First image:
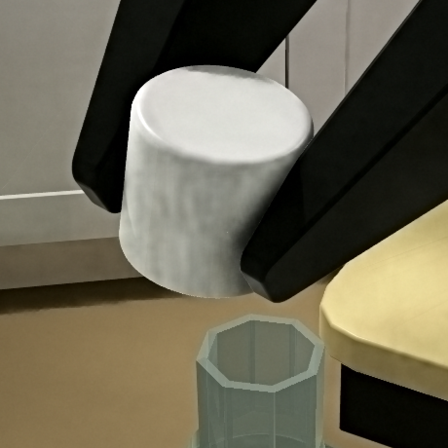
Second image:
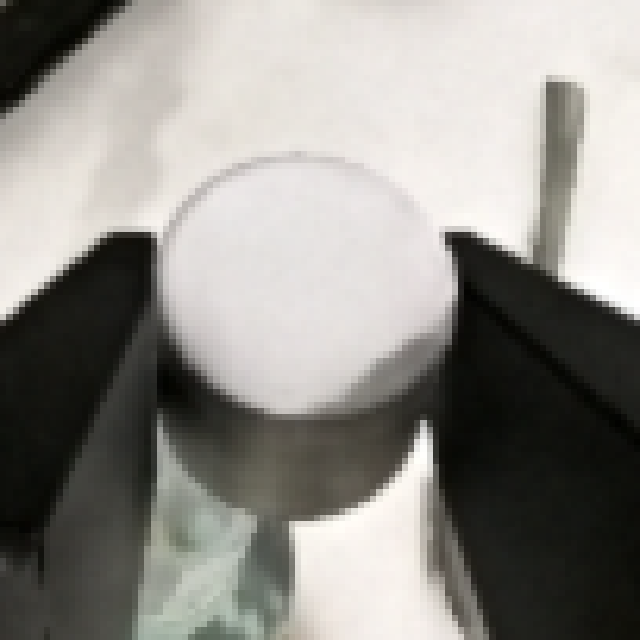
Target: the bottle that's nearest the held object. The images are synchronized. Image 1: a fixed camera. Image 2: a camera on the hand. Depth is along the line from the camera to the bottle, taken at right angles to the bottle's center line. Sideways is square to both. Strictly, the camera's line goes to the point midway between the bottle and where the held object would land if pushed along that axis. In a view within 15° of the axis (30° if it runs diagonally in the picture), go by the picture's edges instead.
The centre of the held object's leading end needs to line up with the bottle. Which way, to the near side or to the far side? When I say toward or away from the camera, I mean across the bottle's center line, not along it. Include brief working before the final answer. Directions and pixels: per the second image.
The second image: bottom at (289, 392), bottle at (179, 477)
The first image: bottom at (207, 242), bottle at (261, 351)
Let g be the gap along the axis, d the offset away from the second image's camera, and s the offset to the right in the second image
s ≈ 5.5 mm
In the second image it looks 10.3 mm out along the axis: 0.36 g + 0.93 d - 0.06 s = 10.3
In the first image it looks 14.8 mm out along the axis: 0.79 g - 0.29 d + 0.55 s = 14.8
Solving: g = 16.7 mm, d = 5.0 mm
Answer: near side
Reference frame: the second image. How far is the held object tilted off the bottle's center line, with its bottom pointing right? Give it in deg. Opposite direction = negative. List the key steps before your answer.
Bottom at (289, 392)
20 mm back along its center line: (304, 282)
If it were straight, that would be at (348, 284)
The difference has a component of 40.7 px left
At about 13.71 px/mm, that's 40.7 / 13.71 = 3.0 mm
Its back end leans asin(3.0 / 20) = 9° that way, so its bottom points right
Answer: 9
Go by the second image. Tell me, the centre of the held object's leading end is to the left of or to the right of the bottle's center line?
right
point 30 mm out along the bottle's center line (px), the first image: (259, 166)
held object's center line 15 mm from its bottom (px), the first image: (219, 151)
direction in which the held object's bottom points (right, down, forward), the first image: [-0.23, 0.75, 0.62]
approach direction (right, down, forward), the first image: [-0.09, 0.82, 0.57]
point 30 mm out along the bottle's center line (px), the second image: (237, 342)
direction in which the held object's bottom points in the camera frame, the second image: [0.00, 0.54, 0.84]
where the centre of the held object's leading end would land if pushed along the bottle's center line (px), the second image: (252, 460)
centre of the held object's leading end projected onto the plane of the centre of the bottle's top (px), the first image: (211, 340)
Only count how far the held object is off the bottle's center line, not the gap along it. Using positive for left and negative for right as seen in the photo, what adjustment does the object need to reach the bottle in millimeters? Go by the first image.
-6.9 mm
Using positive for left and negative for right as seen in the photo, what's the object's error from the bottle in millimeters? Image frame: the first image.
+6.9 mm
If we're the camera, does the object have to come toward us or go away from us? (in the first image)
toward us
